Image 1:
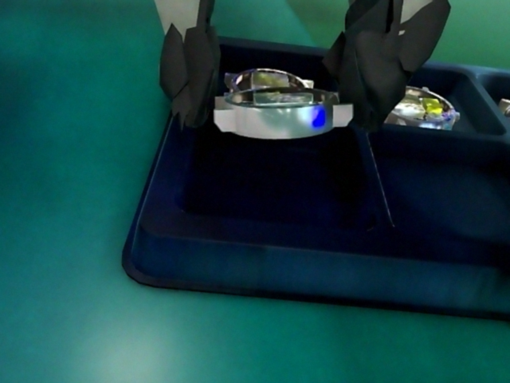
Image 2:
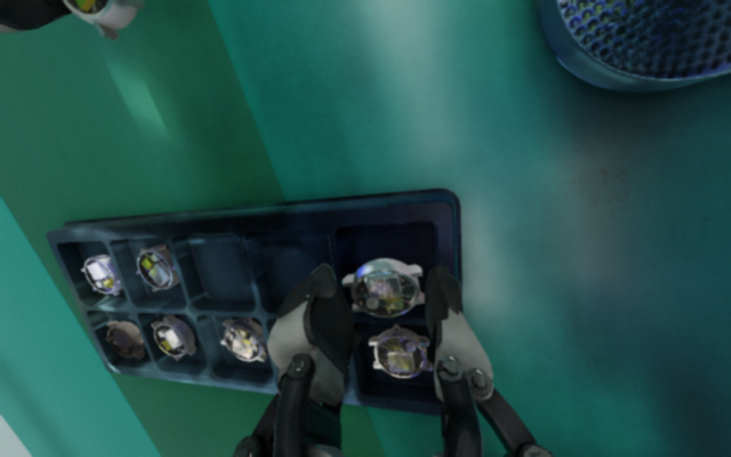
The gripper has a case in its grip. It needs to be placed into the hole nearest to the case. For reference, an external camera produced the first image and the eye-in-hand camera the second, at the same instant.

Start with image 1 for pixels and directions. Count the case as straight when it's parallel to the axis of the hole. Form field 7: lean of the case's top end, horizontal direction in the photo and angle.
Left, 9°
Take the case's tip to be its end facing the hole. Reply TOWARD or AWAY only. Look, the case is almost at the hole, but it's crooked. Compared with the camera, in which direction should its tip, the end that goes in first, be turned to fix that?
AWAY
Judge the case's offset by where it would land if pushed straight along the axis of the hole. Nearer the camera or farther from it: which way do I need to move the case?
Farther from it.
